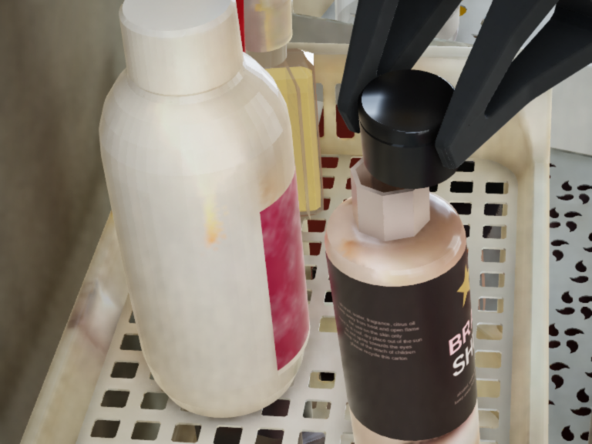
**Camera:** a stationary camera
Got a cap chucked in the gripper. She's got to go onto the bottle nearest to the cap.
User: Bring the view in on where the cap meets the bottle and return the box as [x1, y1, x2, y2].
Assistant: [310, 40, 530, 260]
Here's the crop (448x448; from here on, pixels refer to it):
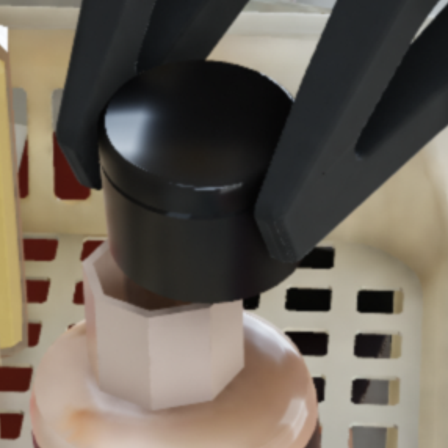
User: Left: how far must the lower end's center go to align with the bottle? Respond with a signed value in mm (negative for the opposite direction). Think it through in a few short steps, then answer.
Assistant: Lower end at (207, 235), bottle at (161, 268)
Gap along the axis ≈ 8.6 mm
Pushed straight on, it lands at (209, 287)
Its miss has a component of 46.9 px right
Scale that way ≈ 7.47 px/mm
Offset = 46.9 / 7.47 = 6.3 mm
So: 6.3
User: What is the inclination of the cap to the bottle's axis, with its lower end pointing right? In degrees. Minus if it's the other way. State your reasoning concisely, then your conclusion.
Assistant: Lower end at (207, 235)
10 mm back along its center line: (208, 176)
If it were straight, that would be at (206, 172)
The difference has a component of 1.6 px right
At about 7.76 px/mm, that's 1.6 / 7.76 = 0.2 mm
Its back end leans asin(0.2 / 10) = 1° that way, so its lower end points left
So: -1
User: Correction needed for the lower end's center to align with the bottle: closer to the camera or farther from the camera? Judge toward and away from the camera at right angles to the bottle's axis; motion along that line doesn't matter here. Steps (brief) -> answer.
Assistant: Lower end at (207, 235), bottle at (161, 268)
Gap along the axis ≈ 8.6 mm
Pushed straight on, it lands at (209, 287)
Its miss has a component of 20.7 px closer to the camera
Scale that way ≈ 4.48 px/mm
Offset = 20.7 / 4.48 = 4.6 mm
So: Farther
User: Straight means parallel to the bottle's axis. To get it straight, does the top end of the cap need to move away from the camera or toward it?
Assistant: Away
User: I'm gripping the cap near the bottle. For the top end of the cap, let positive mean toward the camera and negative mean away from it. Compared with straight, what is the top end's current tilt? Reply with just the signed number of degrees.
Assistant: 6
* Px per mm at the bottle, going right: 7.4
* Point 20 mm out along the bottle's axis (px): (157, 144)
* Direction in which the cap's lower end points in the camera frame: [0.05, 0.72, 0.70]
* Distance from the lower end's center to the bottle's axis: 7.8 mm
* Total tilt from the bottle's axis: 6 degrees
